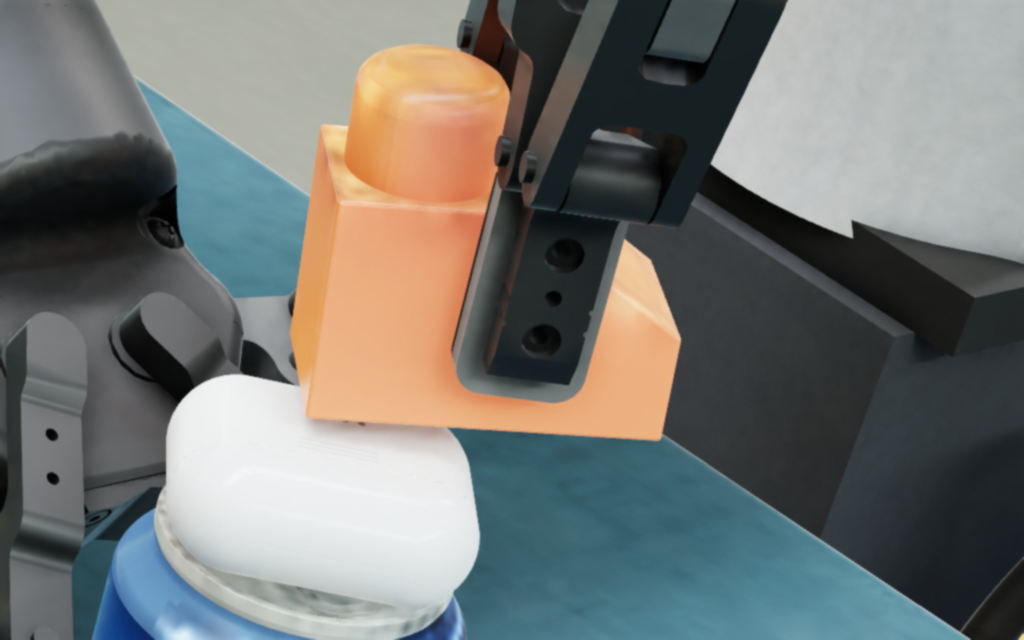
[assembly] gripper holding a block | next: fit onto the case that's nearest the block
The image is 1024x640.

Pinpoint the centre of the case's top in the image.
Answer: [337, 435]

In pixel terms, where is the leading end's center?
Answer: [473, 387]

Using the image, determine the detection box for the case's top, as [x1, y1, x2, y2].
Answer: [217, 363, 462, 510]

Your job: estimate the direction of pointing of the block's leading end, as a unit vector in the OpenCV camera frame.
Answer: [-0.16, 0.88, 0.46]

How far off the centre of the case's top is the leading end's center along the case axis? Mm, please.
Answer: 7.2 mm

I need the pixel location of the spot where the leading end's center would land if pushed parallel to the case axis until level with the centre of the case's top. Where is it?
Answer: [461, 423]

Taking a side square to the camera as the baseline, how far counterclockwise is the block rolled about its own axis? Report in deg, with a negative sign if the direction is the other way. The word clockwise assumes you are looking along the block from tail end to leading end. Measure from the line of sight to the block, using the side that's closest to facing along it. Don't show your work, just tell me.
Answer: 13

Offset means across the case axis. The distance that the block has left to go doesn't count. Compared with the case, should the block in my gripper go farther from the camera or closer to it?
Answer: It should go closer to the camera.

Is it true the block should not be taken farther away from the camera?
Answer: Yes

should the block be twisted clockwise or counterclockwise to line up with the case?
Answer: clockwise

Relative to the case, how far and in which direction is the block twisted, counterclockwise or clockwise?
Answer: It's twisted 4° counterclockwise.

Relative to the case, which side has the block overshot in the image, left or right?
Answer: Right

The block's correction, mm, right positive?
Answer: -19.6 mm

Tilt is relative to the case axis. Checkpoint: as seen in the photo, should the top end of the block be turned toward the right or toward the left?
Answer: right

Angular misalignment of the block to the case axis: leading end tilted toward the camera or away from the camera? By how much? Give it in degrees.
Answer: away, 3°

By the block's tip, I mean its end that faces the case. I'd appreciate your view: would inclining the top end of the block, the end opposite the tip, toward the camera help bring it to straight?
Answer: No
